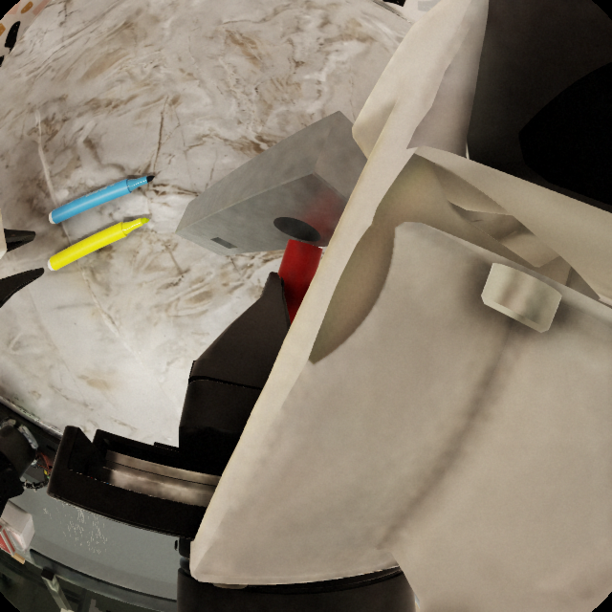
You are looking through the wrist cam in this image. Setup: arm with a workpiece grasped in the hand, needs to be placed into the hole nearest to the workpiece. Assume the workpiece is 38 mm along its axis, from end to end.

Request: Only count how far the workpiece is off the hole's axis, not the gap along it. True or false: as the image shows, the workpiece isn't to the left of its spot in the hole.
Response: True
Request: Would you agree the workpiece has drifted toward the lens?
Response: No
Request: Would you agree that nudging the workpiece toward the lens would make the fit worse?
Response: No
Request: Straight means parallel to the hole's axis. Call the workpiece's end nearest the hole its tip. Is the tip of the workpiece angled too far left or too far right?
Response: Too far left
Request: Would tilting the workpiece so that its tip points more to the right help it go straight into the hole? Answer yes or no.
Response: yes
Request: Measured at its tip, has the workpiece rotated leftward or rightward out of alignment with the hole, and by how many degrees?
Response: Leftward, 4.1°
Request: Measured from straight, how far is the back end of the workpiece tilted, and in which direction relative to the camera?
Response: 15.4°, away from the camera
